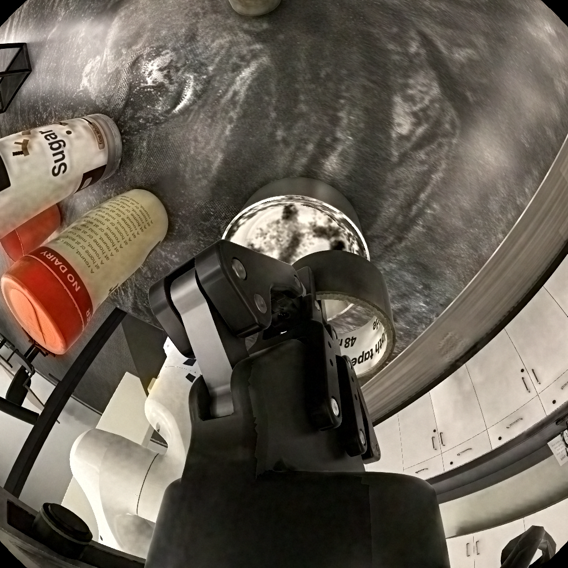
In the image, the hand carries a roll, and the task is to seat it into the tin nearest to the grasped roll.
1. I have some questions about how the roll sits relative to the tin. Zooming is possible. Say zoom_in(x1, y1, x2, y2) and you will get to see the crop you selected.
zoom_in(160, 80, 510, 430)
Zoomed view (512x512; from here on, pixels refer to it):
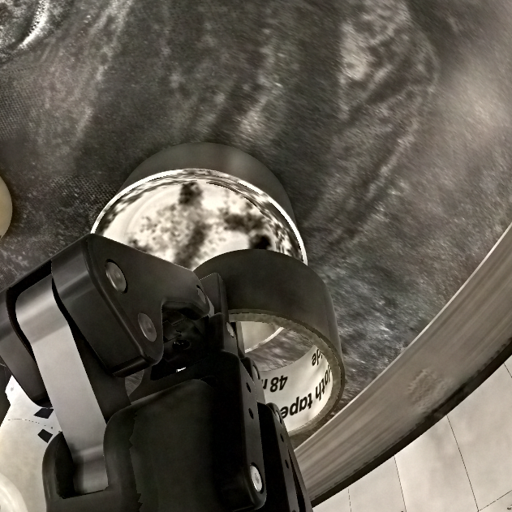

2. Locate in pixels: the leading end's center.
(254, 320)

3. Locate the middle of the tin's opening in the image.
(194, 279)

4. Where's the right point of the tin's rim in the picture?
(302, 286)

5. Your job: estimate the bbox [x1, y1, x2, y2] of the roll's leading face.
[174, 248, 333, 376]

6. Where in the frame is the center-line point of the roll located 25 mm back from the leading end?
(251, 352)

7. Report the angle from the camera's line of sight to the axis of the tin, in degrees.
33°

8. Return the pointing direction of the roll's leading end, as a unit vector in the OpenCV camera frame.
[0.19, -0.57, 0.80]

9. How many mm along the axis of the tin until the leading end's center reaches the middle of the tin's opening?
5 mm

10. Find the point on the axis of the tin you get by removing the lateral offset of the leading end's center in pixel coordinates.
(193, 284)

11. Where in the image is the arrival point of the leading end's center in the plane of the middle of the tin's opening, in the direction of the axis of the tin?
(254, 315)

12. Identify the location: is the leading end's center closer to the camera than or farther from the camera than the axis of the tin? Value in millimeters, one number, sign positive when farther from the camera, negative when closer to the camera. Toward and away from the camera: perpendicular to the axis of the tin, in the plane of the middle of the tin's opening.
+21

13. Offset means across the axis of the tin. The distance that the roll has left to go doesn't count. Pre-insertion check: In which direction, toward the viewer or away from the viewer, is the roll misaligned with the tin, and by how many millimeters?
Away from the viewer, 21 mm

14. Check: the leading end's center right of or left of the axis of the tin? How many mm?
right, 33 mm

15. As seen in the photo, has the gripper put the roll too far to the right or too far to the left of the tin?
It has put it too far to the right.
